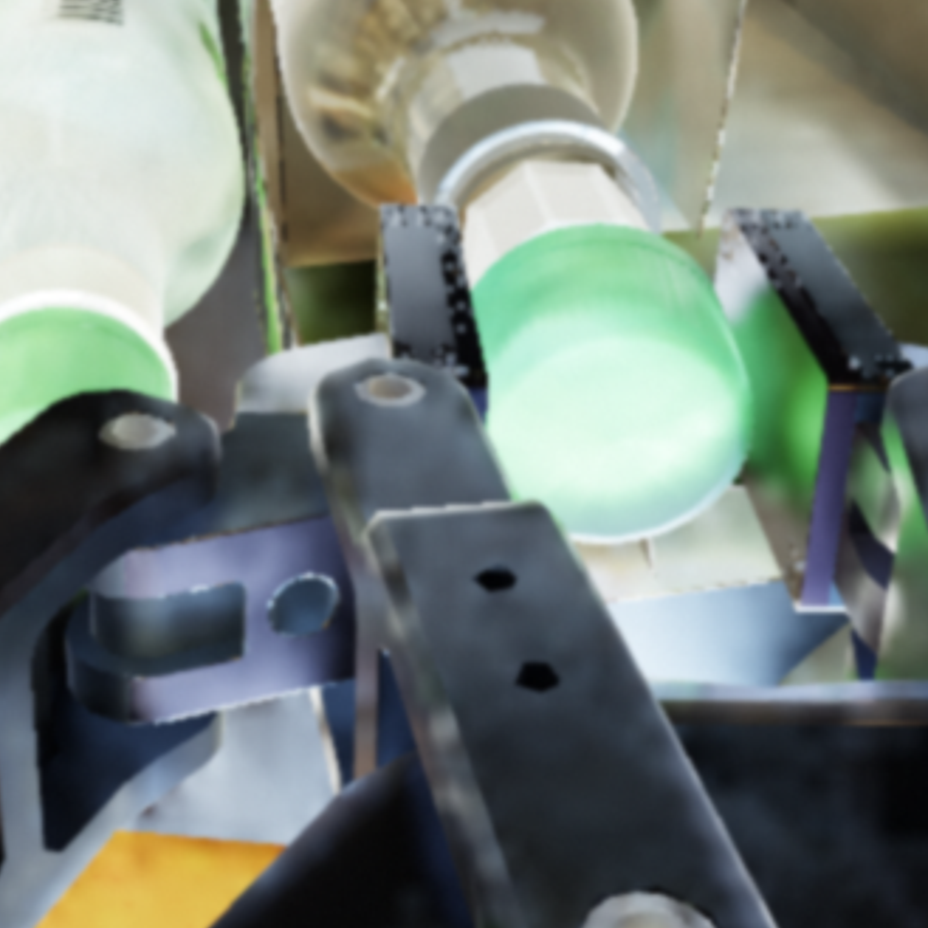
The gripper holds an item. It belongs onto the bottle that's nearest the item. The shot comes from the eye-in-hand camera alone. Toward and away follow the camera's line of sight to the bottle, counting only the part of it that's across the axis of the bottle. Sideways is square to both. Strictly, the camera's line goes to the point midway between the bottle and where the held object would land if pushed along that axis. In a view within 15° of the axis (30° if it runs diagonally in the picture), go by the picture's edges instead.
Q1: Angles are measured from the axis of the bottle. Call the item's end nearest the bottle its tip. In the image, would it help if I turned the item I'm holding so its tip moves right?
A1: No
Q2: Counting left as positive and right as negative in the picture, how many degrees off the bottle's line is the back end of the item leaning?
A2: 6°
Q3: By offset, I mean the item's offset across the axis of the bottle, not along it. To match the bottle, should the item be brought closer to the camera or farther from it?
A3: Farther
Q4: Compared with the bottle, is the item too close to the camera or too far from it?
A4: Too close
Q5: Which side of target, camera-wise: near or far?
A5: Near.
